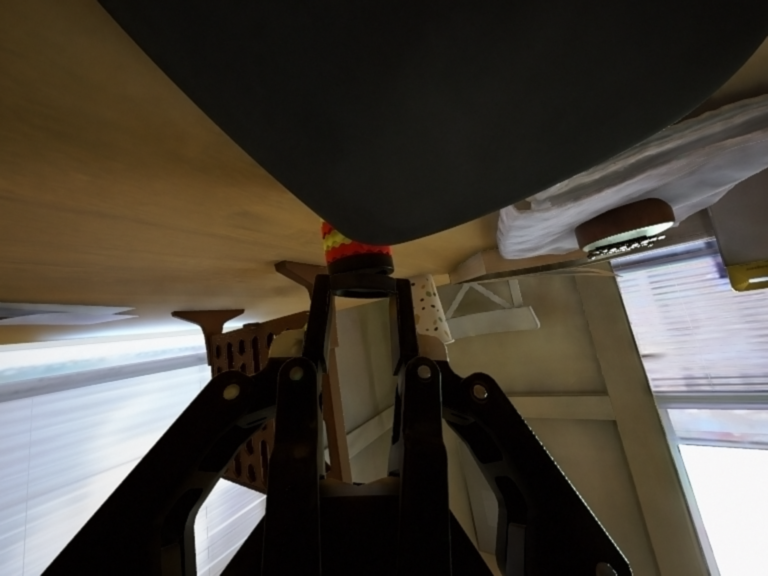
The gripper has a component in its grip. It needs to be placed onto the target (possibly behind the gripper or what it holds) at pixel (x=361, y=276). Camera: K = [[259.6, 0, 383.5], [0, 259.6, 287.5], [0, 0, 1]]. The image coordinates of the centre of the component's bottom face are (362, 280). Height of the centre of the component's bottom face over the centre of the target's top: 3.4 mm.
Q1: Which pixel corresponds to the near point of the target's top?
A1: (360, 268)
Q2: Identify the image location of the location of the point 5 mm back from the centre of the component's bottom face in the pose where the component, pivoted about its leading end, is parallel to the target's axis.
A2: (364, 291)
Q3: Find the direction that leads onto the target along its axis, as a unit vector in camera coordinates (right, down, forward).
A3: [-0.16, -0.97, 0.16]
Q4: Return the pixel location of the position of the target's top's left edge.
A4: (328, 281)
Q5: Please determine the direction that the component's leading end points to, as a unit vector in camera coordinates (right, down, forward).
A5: [0.02, -0.98, 0.17]
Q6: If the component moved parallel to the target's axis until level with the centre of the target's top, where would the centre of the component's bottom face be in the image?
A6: (361, 273)
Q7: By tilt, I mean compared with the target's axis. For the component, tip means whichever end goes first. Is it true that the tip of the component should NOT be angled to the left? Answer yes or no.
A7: no
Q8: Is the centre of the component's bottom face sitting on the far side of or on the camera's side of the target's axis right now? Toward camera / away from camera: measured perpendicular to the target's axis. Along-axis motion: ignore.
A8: camera's side
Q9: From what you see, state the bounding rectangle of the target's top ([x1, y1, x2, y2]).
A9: [328, 267, 394, 284]
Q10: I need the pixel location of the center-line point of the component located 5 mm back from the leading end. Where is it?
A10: (362, 291)
